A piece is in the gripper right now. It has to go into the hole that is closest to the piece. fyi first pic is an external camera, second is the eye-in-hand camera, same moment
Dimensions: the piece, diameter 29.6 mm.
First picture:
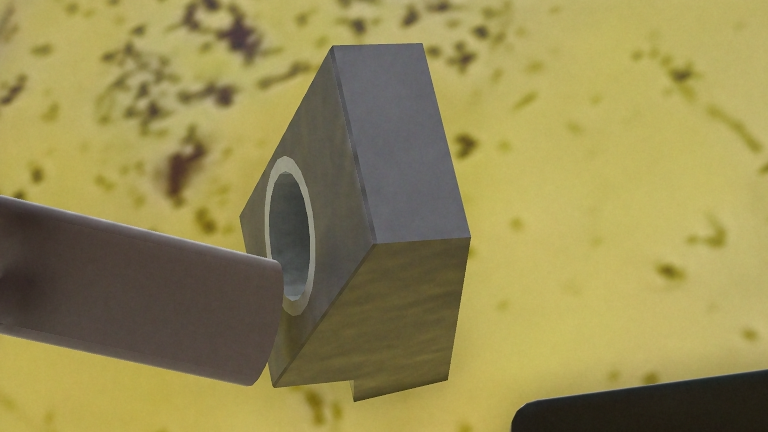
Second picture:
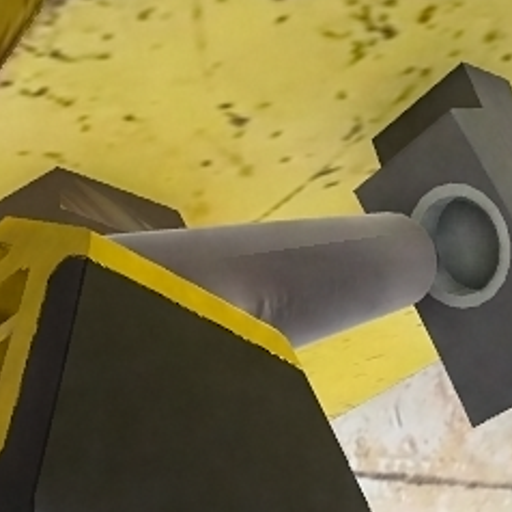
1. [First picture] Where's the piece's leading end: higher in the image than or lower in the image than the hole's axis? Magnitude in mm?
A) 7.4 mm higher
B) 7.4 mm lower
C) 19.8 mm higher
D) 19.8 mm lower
D
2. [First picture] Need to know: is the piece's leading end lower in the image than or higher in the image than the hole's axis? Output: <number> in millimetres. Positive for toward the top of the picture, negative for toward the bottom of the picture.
-19.8
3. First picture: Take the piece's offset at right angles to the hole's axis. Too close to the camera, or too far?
Too close.
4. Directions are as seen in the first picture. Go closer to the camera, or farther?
Farther.
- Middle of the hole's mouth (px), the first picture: [288, 236]
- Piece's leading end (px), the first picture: [261, 323]
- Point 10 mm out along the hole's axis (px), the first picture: [248, 238]
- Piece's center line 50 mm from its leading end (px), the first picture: [50, 275]
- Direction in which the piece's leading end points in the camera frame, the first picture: [0.92, 0.23, 0.31]
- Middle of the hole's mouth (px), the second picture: [457, 245]
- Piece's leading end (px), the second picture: [391, 261]
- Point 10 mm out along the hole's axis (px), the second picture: [441, 249]
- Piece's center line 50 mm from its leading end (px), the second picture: [336, 273]
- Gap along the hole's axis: 8.7 mm
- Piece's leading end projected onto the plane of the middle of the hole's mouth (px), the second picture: [406, 257]
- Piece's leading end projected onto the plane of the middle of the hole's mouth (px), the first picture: [297, 320]
